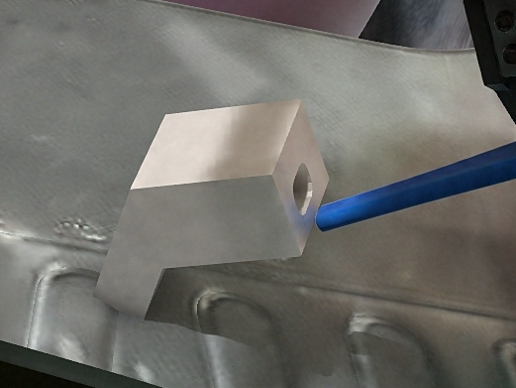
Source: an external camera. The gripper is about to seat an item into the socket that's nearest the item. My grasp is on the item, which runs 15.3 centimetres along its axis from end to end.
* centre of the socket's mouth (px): (302, 188)
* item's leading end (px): (318, 220)
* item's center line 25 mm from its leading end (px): (394, 196)
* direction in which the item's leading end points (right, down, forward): [-0.84, 0.28, 0.47]

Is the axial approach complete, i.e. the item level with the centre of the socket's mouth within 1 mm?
yes
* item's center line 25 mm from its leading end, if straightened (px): (400, 212)
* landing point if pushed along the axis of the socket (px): (316, 220)

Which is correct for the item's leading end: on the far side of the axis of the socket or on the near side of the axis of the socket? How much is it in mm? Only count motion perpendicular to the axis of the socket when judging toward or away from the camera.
far side, 9 mm

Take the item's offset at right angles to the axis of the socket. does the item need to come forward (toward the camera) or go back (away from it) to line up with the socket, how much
forward, 9 mm

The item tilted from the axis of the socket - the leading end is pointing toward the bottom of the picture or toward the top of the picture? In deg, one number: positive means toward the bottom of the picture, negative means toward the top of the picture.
+11

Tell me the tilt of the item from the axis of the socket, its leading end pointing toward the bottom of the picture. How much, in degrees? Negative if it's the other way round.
+11

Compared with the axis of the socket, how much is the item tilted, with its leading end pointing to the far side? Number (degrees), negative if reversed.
+6

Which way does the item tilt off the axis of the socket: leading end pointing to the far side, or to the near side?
far side
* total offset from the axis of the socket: 13 mm
